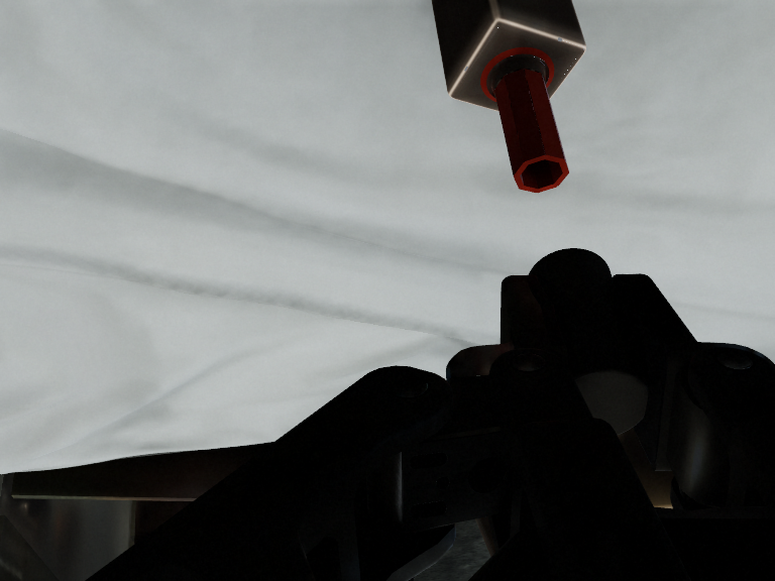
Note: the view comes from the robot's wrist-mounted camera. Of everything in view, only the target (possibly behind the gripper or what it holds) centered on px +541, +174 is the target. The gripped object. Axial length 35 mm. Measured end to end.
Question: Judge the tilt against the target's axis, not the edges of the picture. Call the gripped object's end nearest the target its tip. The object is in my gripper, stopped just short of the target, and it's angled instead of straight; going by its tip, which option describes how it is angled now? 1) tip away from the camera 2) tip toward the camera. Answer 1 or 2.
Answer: 1

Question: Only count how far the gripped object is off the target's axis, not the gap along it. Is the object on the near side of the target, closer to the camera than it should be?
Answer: Yes

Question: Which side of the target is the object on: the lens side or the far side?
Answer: the lens side

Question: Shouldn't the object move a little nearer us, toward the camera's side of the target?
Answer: No
